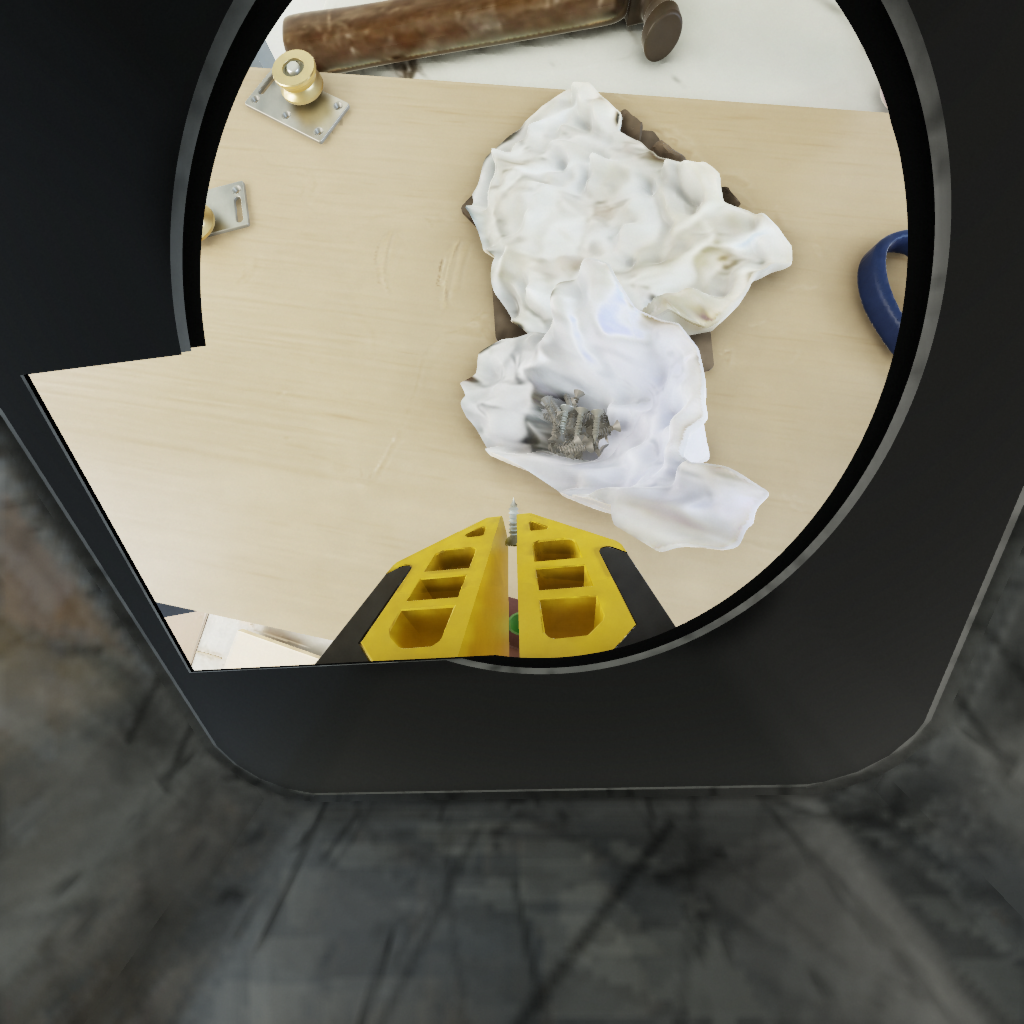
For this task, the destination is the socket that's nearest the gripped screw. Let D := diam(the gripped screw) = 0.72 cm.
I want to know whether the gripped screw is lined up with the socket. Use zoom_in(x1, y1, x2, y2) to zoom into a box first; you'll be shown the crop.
zoom_in(450, 440, 670, 660)
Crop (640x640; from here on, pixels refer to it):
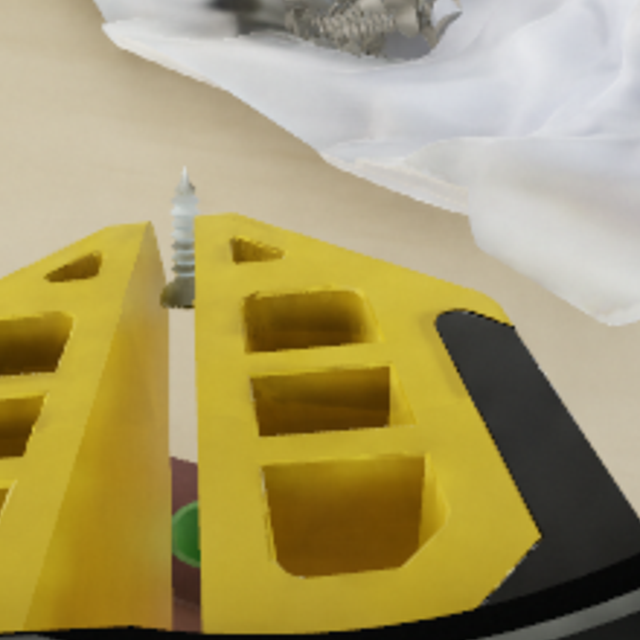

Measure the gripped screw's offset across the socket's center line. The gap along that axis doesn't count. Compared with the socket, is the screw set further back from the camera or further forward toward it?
Further back

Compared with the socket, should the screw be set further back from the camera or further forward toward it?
Further forward

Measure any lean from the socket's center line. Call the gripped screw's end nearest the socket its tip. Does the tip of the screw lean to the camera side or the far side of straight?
It leans to the camera side, by 11°.

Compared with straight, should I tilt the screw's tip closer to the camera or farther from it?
Farther from the camera.

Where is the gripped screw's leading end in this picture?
(185, 305)

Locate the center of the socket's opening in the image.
(216, 532)

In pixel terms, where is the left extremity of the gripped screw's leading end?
(155, 305)

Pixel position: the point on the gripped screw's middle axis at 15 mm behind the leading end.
(185, 179)

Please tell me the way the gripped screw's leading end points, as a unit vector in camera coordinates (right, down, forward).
[0.01, 0.98, 0.19]

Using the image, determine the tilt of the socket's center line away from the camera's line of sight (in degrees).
49°

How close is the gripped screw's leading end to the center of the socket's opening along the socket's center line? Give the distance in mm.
28.9 mm

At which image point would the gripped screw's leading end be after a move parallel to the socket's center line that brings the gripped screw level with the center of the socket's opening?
(196, 503)

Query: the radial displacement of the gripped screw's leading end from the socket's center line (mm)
5.9 mm
